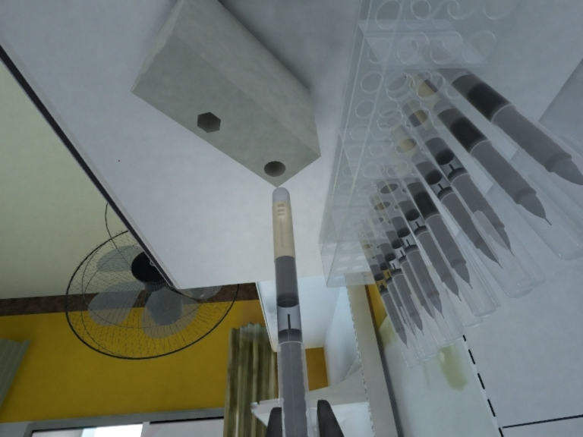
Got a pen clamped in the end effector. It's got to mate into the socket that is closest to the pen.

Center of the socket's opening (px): (274, 169)
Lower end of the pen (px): (280, 191)
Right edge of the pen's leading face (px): (288, 191)
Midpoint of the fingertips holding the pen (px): (299, 412)
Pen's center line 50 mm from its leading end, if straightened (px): (284, 273)
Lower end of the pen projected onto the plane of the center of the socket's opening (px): (279, 179)
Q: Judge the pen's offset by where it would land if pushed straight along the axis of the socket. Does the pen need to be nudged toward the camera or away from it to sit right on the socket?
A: Toward it
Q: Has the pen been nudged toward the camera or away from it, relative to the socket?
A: Away from it
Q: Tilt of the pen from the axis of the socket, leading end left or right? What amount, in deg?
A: Left, 0.6°
